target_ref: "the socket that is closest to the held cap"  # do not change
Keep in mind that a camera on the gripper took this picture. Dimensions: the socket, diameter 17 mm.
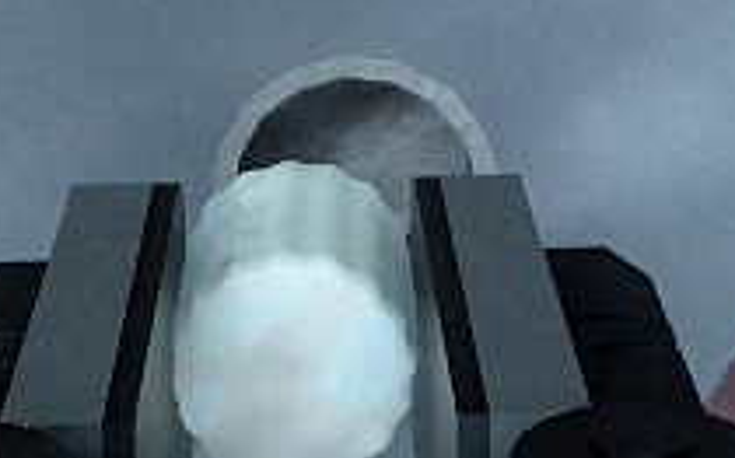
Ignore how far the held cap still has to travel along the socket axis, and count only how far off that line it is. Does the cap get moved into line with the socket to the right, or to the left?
right
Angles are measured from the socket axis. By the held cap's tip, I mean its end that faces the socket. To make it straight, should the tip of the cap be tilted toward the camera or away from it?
The tip should be tilted 4° toward the camera.
